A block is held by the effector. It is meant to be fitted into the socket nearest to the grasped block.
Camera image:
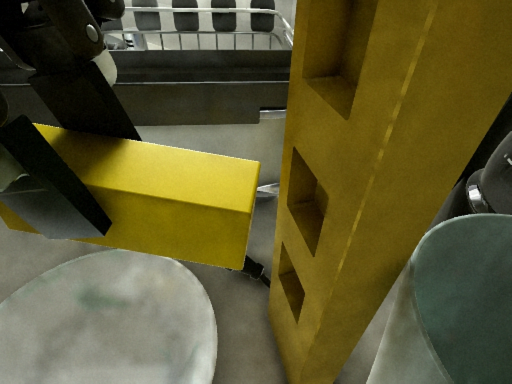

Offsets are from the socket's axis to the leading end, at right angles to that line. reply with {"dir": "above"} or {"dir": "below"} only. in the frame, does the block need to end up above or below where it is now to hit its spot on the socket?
{"dir": "above"}

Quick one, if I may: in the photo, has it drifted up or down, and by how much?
Down, 2 mm

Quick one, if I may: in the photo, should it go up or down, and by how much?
Up, 2 mm

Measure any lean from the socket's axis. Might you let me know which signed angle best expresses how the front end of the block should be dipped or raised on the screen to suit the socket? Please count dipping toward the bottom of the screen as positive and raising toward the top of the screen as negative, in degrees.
-20°

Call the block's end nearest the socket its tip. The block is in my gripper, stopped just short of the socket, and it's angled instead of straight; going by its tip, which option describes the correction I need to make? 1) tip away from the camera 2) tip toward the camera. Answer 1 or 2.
1

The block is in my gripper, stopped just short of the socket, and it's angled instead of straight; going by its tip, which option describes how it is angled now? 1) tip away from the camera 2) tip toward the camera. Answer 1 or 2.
2
